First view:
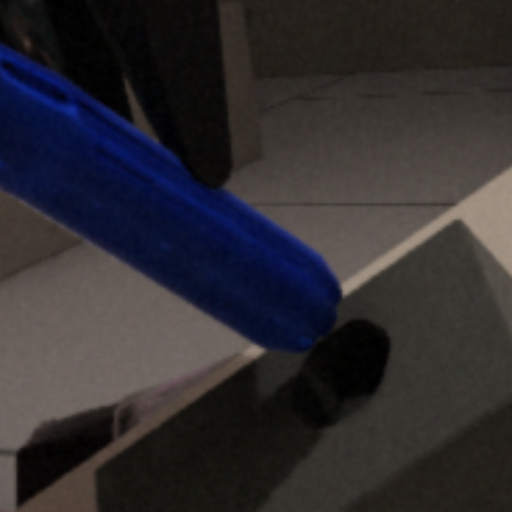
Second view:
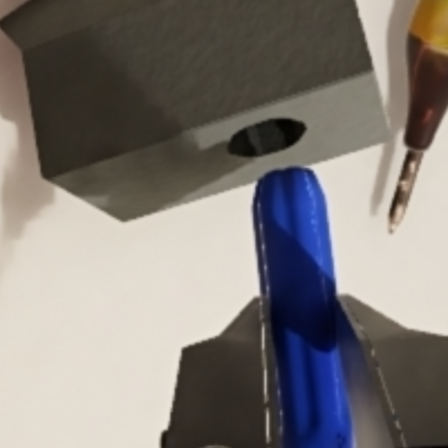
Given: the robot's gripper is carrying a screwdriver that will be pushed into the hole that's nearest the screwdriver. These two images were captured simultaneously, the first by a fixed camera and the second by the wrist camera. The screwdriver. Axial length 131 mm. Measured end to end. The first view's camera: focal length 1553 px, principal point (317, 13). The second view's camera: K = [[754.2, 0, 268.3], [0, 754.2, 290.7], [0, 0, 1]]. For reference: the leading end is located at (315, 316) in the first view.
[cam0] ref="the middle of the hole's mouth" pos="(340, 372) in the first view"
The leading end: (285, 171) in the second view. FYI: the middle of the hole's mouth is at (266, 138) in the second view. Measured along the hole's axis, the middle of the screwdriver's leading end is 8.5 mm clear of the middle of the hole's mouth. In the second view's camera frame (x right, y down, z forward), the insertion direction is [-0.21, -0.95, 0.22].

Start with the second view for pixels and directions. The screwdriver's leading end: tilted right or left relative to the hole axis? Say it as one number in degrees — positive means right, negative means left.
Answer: 7
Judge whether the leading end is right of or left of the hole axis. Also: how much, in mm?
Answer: 2 mm right
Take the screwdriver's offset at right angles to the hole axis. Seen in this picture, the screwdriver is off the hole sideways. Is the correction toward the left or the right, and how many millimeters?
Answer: Toward the left, 2 mm
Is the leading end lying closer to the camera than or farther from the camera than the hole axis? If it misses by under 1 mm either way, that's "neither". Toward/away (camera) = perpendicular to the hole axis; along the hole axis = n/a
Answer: Closer
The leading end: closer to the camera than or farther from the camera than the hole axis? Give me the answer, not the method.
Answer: Closer
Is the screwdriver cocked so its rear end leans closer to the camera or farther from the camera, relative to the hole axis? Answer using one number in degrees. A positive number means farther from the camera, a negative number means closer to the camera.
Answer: 6
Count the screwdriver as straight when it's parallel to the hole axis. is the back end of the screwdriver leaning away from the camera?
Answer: yes
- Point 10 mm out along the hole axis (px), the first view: (296, 329)
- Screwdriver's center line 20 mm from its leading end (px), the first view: (209, 246)
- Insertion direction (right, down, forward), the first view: [0.58, 0.66, 0.48]
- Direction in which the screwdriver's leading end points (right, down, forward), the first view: [0.66, 0.53, 0.53]
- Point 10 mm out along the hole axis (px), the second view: (277, 186)
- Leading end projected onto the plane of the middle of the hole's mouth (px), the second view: (275, 131)
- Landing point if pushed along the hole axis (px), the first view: (352, 352)
